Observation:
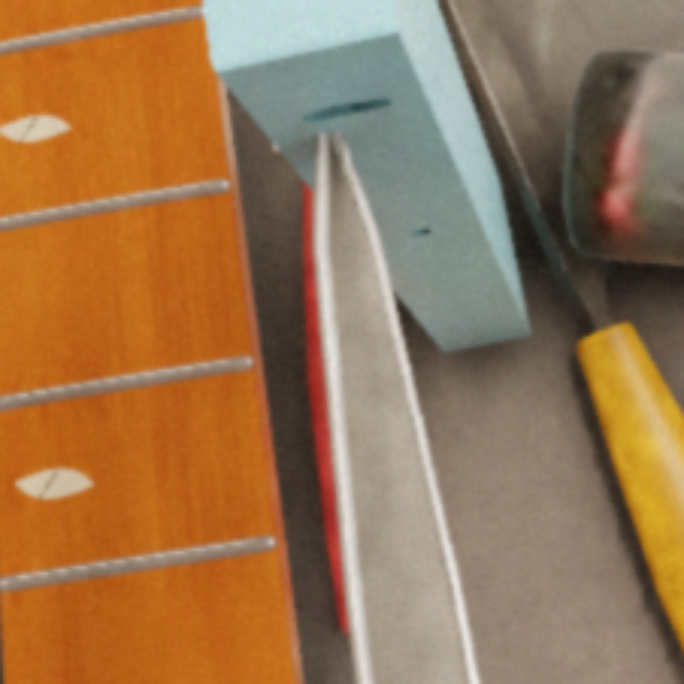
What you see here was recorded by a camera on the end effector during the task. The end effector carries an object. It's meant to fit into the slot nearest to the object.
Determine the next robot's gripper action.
Swing the object's tail end 6 deg away from the viewer, pivoting on its leading end. Move the object 2.1 mm to the right and 5.1 mm toward the viewer. Then push it straight in.
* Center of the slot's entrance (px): (346, 109)
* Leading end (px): (328, 134)
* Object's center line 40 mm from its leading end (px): (397, 560)
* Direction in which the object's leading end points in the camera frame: [-0.16, -0.89, 0.43]
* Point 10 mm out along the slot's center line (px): (363, 212)
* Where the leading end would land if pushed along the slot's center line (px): (327, 129)
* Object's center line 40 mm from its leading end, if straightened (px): (400, 565)
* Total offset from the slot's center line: 5.5 mm
